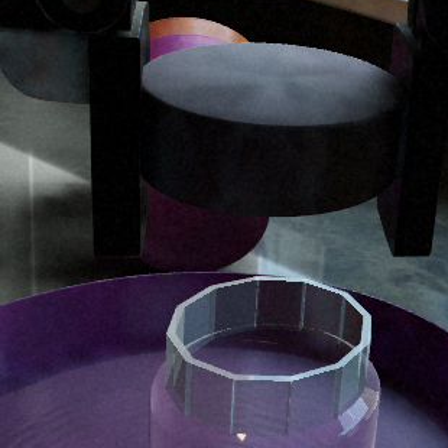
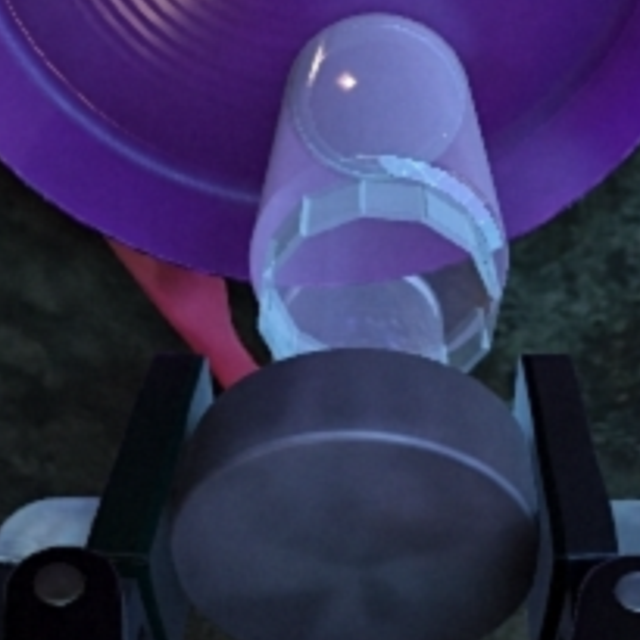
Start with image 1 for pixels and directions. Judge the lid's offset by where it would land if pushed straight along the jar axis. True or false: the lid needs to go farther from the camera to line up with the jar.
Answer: True
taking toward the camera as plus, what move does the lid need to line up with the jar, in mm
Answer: -3 mm
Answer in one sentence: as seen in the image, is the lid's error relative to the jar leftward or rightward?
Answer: Its error is leftward.
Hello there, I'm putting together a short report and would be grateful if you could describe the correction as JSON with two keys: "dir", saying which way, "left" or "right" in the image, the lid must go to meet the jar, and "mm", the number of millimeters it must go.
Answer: {"dir": "right", "mm": 2}
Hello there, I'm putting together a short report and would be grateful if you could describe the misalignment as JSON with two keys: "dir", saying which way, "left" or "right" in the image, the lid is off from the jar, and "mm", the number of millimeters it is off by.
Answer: {"dir": "left", "mm": 2}
